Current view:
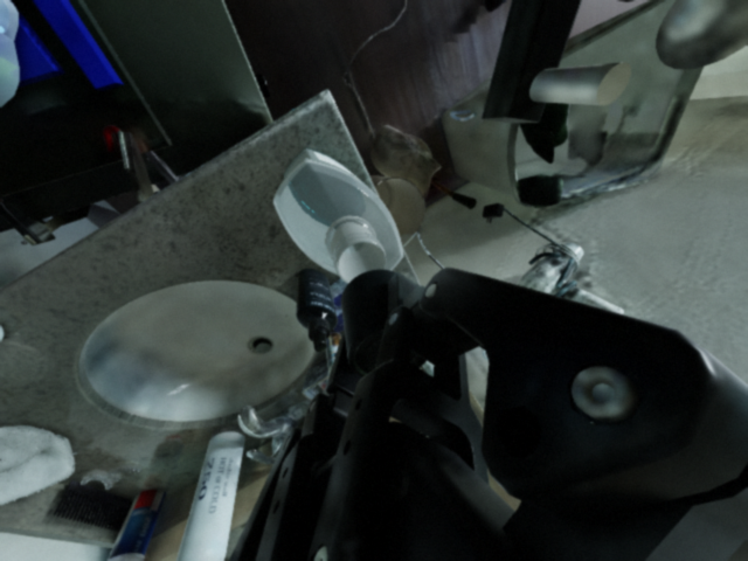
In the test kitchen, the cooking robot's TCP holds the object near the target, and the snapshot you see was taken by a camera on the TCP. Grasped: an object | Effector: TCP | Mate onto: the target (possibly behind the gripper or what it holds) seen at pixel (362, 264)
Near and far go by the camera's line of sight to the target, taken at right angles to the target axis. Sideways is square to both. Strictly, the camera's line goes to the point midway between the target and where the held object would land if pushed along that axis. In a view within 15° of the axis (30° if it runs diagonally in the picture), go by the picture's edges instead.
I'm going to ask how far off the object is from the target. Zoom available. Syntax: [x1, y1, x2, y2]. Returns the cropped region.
[320, 220, 450, 350]
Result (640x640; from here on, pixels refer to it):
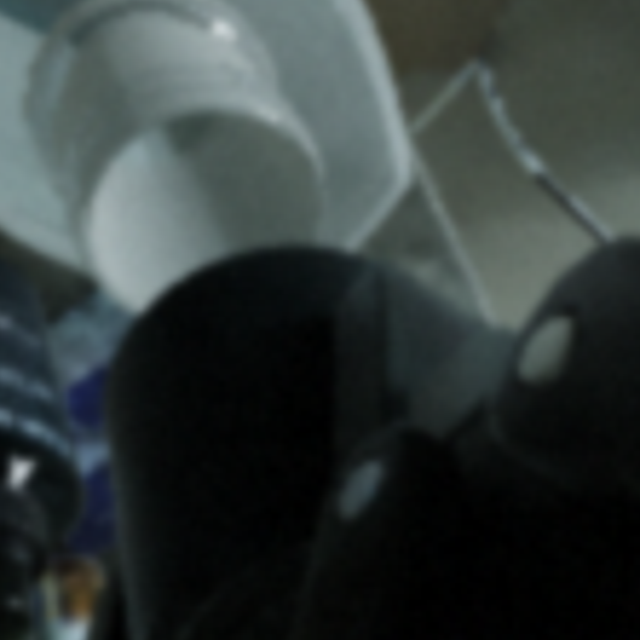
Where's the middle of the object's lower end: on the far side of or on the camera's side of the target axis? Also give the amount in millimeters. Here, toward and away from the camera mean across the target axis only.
7.1 mm to the far side
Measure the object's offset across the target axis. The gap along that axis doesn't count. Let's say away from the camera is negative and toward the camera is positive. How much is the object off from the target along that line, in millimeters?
-7.1 mm
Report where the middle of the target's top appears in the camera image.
(206, 221)
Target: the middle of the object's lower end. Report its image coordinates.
(276, 390)
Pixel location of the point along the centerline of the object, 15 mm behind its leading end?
(300, 477)
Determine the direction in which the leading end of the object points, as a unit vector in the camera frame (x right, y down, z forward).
[-0.17, -0.57, 0.80]
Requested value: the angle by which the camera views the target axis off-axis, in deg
29.2
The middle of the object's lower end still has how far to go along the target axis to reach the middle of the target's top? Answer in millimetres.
31.3 mm
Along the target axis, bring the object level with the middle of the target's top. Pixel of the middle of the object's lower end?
(217, 266)
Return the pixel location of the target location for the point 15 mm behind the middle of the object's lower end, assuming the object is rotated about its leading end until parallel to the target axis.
(312, 466)
